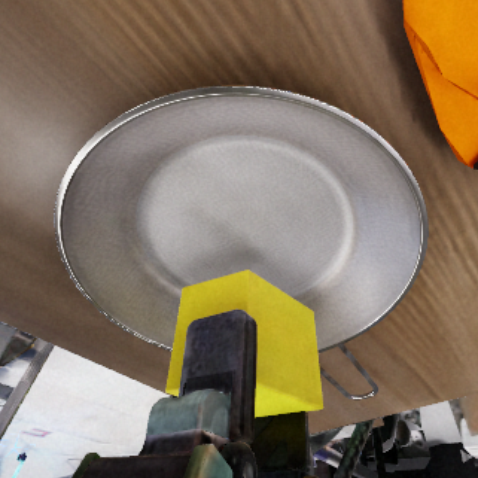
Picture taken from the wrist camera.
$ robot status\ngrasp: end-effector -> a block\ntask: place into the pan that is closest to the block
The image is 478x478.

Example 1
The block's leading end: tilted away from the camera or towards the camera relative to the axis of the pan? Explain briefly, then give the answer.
Leading end at [251, 299]
10 mm back along its center line: [250, 321]
If it were straight, that would be at [250, 320]
The difference has a component of 1.5 px away from the camera
At about 1.55 px/mm, that's 1.5 / 1.55 = 1.0 mm
Its back end leans asin(1.0 / 10) = 6° that way, so its leading end points towards the camera
=> towards

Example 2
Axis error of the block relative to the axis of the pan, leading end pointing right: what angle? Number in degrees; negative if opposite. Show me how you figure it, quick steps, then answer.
Leading end at [251, 299]
10 mm back along its center line: [250, 321]
If it were straight, that would be at [250, 320]
The difference has a component of 0.0 px left
At about 2.64 px/mm, that's 0.0 / 2.64 = 0.0 mm
Its back end leans asin(0.0 / 10) = 0° that way
=> 0

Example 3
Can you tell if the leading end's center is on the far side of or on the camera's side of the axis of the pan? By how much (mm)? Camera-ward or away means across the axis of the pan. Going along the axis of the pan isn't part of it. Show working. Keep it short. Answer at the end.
Leading end at [251, 299], pan at [242, 276]
Gap along the axis ≈ 6.0 mm
Pushed straight in, it lands at [251, 288]
Its miss has a component of 12.1 px away from the camera
Scale that way ≈ 1.68 px/mm
Offset = 12.1 / 1.68 = 7.2 mm
=> 7.2 mm to the far side
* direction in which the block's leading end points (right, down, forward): [0.01, -0.81, 0.58]
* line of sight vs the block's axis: 56 degrees
